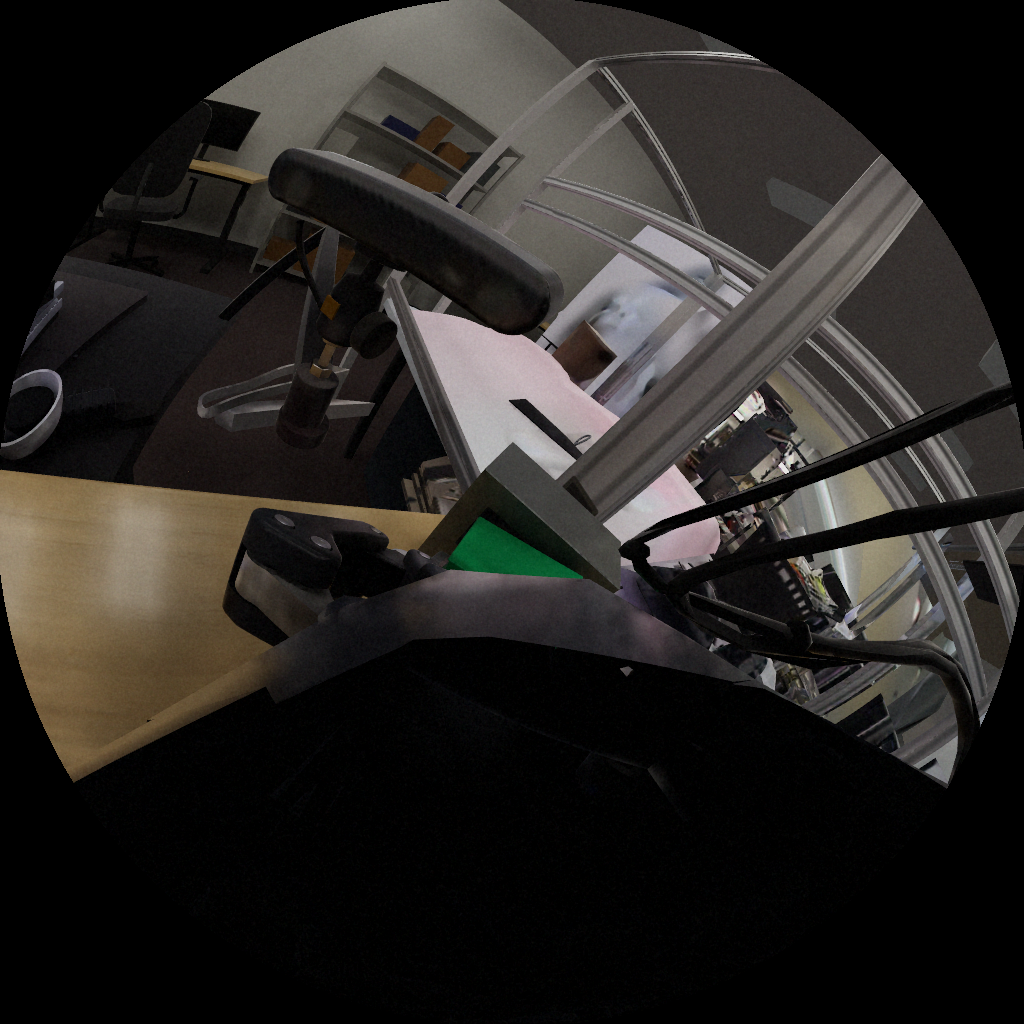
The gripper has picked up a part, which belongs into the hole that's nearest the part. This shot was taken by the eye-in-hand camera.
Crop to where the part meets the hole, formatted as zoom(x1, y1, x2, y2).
zoom(380, 420, 660, 700)
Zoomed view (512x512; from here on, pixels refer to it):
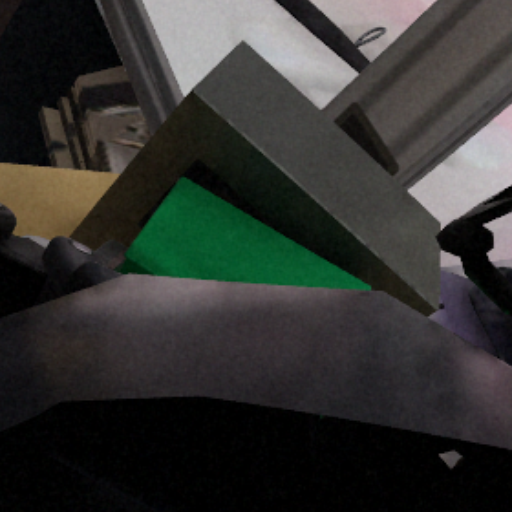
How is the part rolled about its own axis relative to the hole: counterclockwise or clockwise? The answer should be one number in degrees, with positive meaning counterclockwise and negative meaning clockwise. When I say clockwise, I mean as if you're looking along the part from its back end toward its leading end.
12.5
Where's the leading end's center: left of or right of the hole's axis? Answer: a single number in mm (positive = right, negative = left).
2.3
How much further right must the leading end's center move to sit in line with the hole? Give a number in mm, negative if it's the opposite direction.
-2.3
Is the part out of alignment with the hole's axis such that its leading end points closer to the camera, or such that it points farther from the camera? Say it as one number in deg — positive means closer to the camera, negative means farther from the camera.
4.2
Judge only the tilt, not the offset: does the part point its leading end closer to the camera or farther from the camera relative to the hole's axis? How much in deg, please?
Closer, 4.2°
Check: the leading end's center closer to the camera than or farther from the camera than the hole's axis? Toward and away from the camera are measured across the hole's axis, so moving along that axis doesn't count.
Closer
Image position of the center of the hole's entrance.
(247, 263)
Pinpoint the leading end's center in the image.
(254, 266)
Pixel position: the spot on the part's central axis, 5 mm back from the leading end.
(249, 276)
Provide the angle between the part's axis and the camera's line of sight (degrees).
41.7°
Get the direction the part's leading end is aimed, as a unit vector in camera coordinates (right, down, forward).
[0.29, -0.49, 0.82]
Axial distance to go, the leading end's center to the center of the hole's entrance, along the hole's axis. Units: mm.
2.5 mm
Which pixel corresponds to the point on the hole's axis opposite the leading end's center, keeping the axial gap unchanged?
(245, 268)
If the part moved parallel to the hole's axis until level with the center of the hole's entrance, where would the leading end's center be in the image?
(256, 261)
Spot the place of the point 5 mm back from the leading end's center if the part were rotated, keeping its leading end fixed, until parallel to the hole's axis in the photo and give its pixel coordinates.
(250, 276)
